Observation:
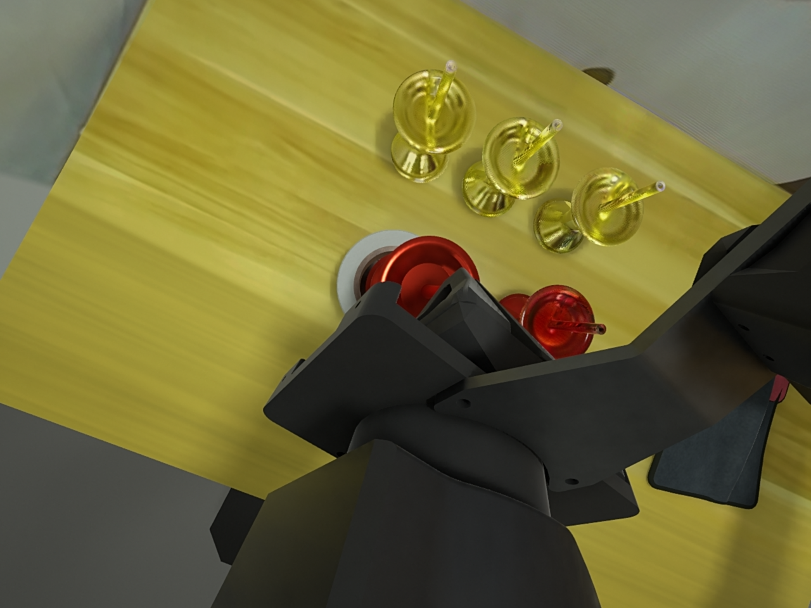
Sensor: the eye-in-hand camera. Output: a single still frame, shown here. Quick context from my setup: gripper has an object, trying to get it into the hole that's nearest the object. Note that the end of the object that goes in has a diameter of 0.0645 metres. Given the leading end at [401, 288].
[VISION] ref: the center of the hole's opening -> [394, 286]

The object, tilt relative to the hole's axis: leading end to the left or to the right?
left

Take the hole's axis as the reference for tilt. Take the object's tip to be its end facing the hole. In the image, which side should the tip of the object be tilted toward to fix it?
Right

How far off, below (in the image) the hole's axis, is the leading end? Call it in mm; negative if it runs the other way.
+3.1

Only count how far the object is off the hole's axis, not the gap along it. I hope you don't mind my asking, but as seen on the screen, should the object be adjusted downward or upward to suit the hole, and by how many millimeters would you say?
Upward, 3.1 mm

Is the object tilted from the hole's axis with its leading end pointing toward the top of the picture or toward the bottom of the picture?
up

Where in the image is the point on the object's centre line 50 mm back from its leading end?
[419, 290]

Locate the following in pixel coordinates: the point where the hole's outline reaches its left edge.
[358, 285]

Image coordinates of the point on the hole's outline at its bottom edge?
[394, 321]

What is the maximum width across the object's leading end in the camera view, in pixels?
72 px

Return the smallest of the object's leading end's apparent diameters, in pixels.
69 px

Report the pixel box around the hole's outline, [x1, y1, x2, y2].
[358, 250, 429, 321]

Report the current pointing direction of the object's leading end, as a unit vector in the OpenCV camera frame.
[-0.27, -0.07, 0.96]

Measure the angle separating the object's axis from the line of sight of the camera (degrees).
15.2 degrees

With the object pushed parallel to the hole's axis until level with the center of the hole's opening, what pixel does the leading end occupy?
[400, 289]
